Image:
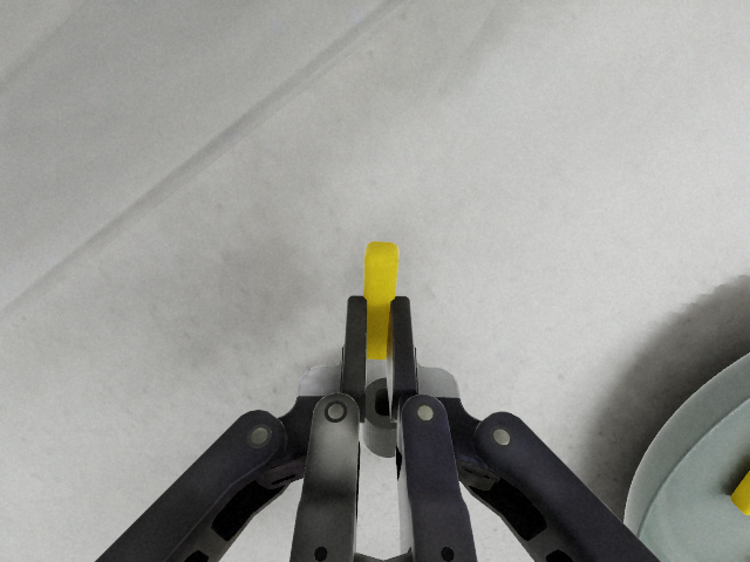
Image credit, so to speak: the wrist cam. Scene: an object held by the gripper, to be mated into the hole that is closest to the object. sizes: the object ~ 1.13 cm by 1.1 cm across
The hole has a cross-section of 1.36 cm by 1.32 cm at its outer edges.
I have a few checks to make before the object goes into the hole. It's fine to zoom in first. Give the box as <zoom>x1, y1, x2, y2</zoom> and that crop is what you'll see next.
<zoom>270, 280, 490, 500</zoom>
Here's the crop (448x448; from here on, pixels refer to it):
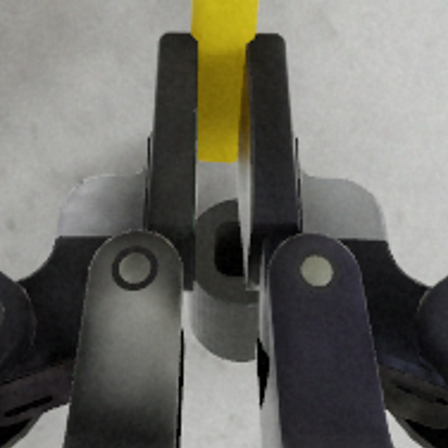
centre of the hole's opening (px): (244, 248)
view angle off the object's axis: 37°
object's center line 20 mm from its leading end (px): (220, 78)

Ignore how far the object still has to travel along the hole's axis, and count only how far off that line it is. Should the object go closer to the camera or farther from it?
Closer
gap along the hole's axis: 28.6 mm

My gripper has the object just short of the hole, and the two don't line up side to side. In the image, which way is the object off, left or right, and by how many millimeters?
Left, 6.8 mm

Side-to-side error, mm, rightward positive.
-6.8 mm
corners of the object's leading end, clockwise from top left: (193, 123), (243, 126), (241, 168), (189, 165)
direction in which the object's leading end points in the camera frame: [-0.03, 0.74, 0.67]
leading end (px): (216, 145)
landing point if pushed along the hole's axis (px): (215, 224)
